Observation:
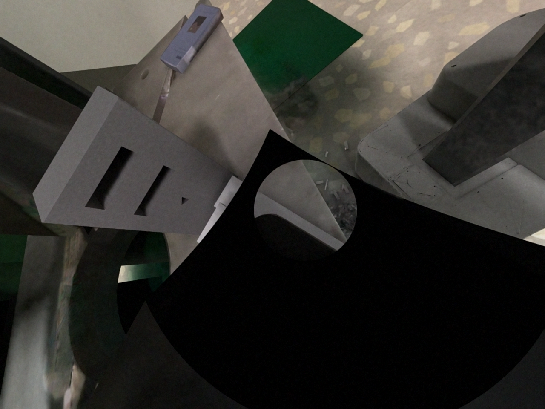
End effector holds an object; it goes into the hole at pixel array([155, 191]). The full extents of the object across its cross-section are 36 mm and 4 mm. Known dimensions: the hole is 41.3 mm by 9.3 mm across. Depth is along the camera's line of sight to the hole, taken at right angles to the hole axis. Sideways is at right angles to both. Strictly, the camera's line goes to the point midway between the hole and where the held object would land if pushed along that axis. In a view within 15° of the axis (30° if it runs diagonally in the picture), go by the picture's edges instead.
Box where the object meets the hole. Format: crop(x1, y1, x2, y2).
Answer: crop(100, 120, 250, 270)
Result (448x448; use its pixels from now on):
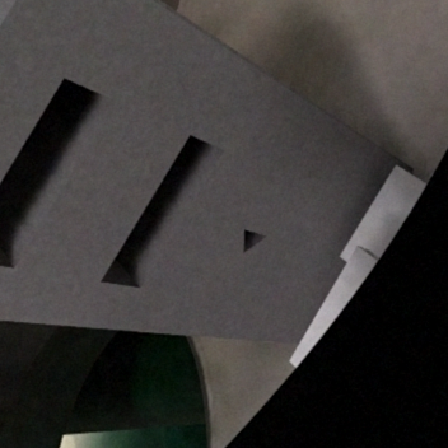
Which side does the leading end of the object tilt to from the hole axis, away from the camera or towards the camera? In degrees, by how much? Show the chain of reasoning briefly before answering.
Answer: Leading end at (328, 304)
10 mm back along its center line: (352, 324)
If it were straight, that would be at (351, 324)
The difference has a component of 0.6 px away from the camera
At about 2.25 px/mm, that's 0.6 / 2.25 = 0.3 mm
Its tail end leans asin(0.3 / 10) = 2° that way, so its leading end points towards the camera
Answer: Towards, 2 degrees
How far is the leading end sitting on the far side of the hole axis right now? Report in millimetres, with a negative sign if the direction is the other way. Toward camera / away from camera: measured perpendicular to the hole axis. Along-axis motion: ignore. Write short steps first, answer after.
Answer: Leading end at (328, 304), hole at (164, 214)
Gap along the axis ≈ 34.1 mm
Pushed straight in, it lands at (259, 244)
Its miss has a component of 84.2 px away from the camera
Scale that way ≈ 3.12 px/mm
Offset = 84.2 / 3.12 = 27.0 mm
Answer: 27.0
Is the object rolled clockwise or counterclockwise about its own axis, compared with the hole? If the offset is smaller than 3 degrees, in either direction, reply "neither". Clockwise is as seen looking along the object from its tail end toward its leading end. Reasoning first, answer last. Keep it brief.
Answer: Across its leading end, its midline runs from (295, 361) to (362, 247)
Matched to the hole, that would run from (293, 361) to (363, 247)
So it's rolled about 2° counterclockwise
Answer: neither
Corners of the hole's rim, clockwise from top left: (190, 134), (224, 150), (140, 288), (100, 281)
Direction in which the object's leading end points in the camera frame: [-0.77, -0.49, 0.42]
